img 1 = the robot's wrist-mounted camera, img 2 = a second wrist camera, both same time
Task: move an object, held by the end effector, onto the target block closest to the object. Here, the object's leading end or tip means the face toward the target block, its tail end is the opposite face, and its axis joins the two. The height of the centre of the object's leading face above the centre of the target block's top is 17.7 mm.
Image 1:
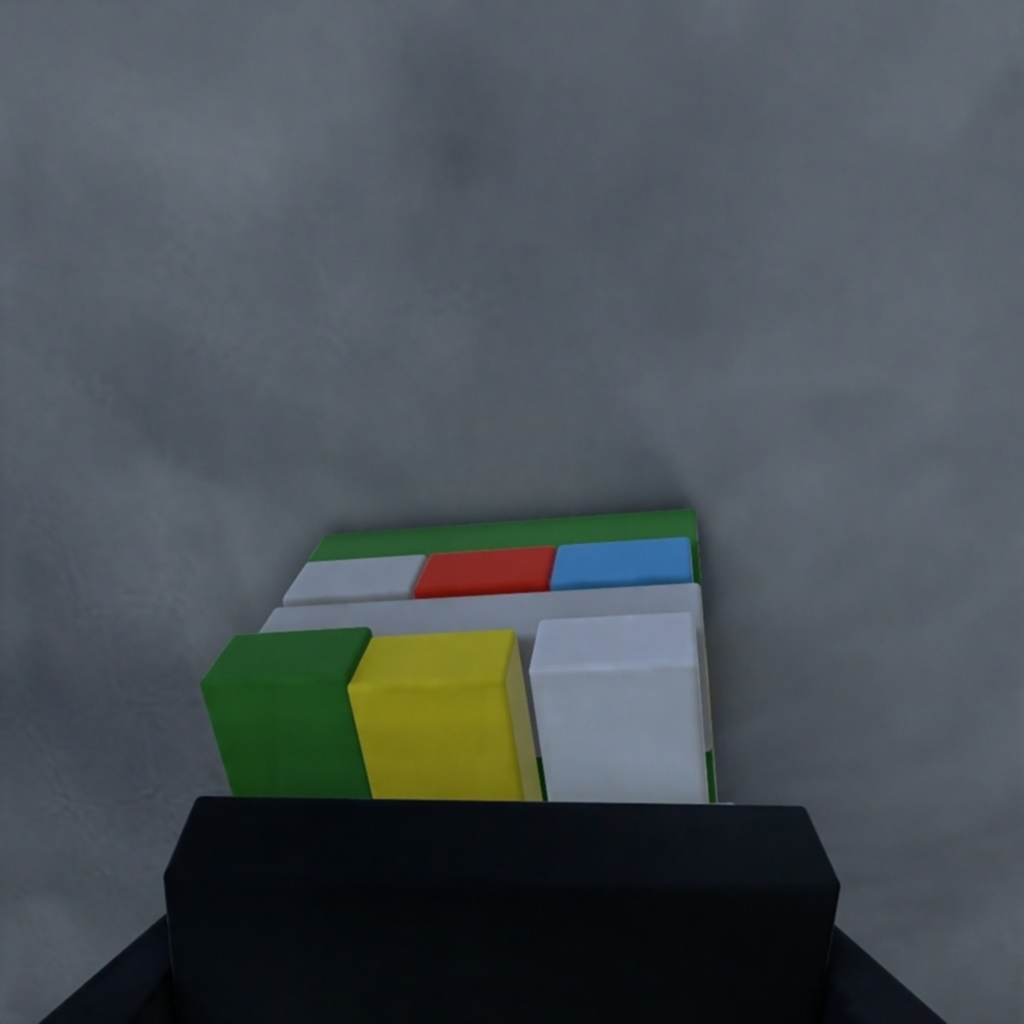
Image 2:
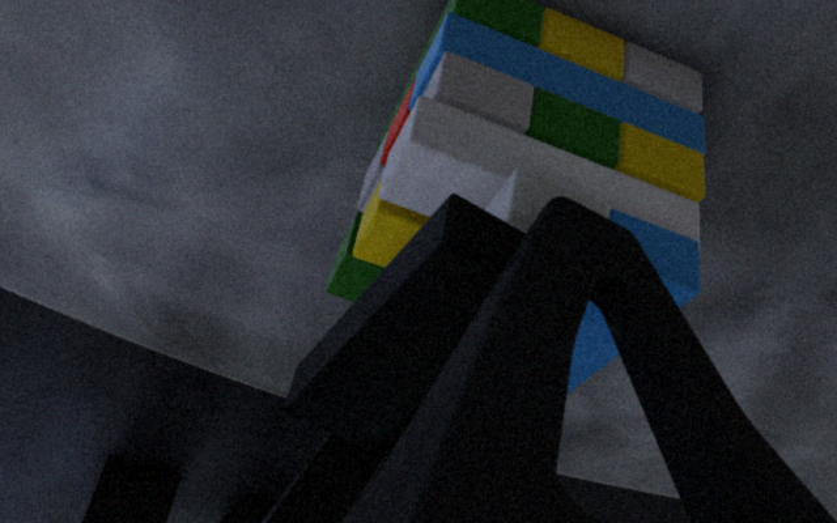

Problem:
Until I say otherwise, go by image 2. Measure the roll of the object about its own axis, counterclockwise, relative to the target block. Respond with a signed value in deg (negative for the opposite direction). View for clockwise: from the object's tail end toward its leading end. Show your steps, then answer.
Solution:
Across its leading end, its midline runs from [364, 288] to [452, 333]
Matched to the target block, that would run from [361, 293] to [456, 329]
So it's rolled about 10° clockwise
So: -10
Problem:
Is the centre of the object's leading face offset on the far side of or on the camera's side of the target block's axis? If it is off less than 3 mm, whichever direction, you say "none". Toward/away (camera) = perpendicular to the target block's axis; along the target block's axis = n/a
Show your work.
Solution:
Image 2: leading end at [409, 311], target block at [404, 248]
Image 1: leading end at [500, 877], target block at [436, 746]
Let g be the gap along the axis, d the offset away from image 2's camera, and s the offset to the right in image 2
s ≈ 3.0 mm
In image 2 it looks 9.5 mm out along the axis: 0.82 g + 0.57 d - 0.01 s = 9.5
In image 1 it looks 8.7 mm across the axis (right is positive): -0.8 d + 0.6 s = 8.7
Solving: g = 17.6 mm, d = -8.6 mm
So: Camera's side
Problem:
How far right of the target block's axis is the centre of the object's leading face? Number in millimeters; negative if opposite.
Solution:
3.0
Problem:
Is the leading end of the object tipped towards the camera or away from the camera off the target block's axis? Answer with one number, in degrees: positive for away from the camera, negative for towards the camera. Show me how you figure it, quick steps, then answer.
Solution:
If it were straight, the object would be seen about 59° from end-on
It's seen about 50° from end-on
Its tail end leans 59 - 50 = 9° towards the camera, so its leading end points away from the camera
So: 9
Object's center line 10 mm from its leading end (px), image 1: [502, 963]
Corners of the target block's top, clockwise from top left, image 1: [342, 684], [506, 676], [527, 807], [371, 811]
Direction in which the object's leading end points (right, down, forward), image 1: [-0.02, -0.35, 0.94]
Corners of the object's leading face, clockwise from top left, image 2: [452, 189], [549, 244], [376, 402], [296, 365]
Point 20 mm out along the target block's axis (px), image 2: [382, 345]
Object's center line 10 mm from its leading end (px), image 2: [398, 361]
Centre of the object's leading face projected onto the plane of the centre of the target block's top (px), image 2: [427, 223]
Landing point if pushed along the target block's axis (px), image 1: [525, 752]
